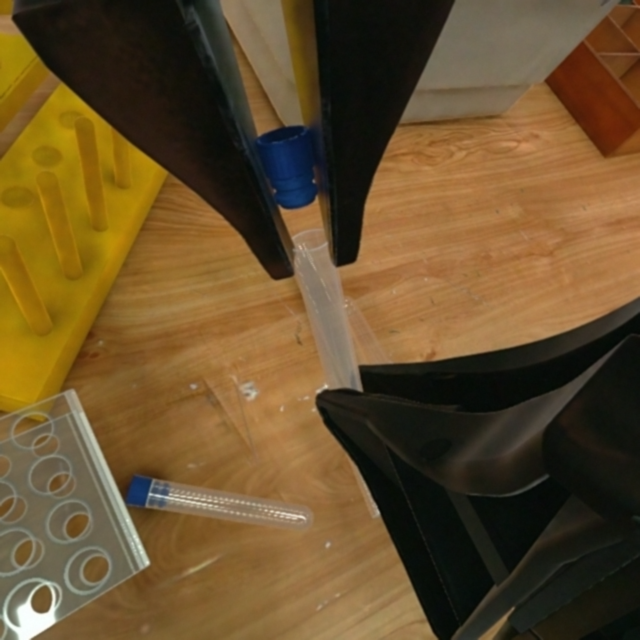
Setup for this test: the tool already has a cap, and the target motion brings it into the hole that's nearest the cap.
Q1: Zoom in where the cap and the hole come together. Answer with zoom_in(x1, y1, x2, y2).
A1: zoom_in(180, 70, 400, 290)
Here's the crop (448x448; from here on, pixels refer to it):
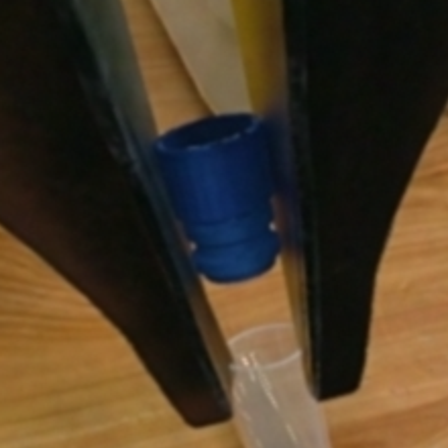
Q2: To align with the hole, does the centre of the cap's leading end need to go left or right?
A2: right
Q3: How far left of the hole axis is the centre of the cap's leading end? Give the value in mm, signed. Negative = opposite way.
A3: +1
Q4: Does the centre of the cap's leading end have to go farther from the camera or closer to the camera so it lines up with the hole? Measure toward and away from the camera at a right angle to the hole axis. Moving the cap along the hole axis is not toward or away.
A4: farther
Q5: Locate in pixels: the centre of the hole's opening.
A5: (264, 345)
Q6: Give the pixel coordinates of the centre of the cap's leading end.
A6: (240, 268)
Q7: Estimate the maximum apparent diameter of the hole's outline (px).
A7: 85 px
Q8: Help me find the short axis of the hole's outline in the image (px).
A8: 38 px
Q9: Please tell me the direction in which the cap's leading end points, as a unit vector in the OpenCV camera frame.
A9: [0.20, 0.78, 0.59]
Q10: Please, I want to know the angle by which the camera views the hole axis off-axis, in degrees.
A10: 64 degrees
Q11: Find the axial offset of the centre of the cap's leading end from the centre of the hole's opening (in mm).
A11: 12 mm
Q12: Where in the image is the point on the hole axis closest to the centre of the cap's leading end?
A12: (243, 259)
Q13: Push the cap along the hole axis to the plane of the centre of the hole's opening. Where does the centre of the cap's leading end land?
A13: (261, 355)
